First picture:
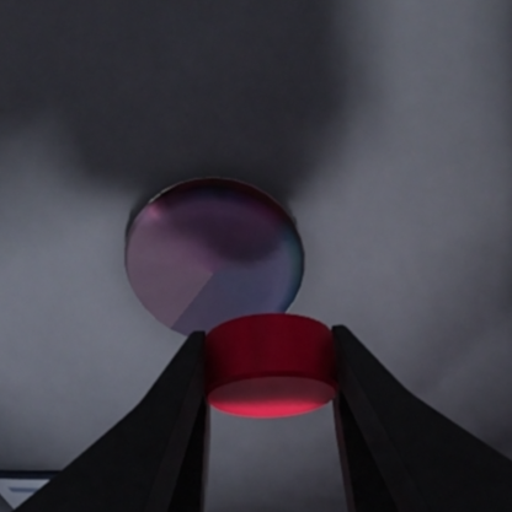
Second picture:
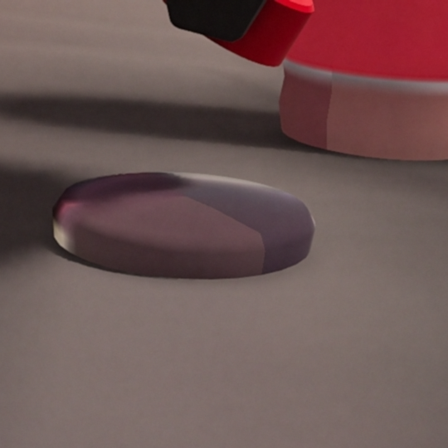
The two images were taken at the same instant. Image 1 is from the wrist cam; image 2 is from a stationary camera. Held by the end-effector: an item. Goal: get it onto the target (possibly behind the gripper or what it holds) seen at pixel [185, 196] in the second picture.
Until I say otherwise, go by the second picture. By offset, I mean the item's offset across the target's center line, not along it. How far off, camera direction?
14.8 mm too far from the camera.
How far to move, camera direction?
14.8 mm toward the camera.
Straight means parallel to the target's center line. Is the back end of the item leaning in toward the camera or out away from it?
toward
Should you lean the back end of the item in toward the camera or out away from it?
away
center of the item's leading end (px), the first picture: [268, 343]
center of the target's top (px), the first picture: [211, 274]
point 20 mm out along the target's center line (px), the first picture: [206, 311]
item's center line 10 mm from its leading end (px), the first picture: [270, 382]
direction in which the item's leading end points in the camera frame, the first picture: [-0.03, -0.72, 0.69]
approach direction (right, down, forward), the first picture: [-0.02, -0.32, 0.95]
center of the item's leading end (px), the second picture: [220, 26]
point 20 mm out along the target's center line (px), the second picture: [190, 100]
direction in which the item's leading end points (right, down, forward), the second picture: [-0.50, 0.75, 0.43]
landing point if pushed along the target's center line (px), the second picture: [210, 181]
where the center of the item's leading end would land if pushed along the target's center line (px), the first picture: [265, 274]
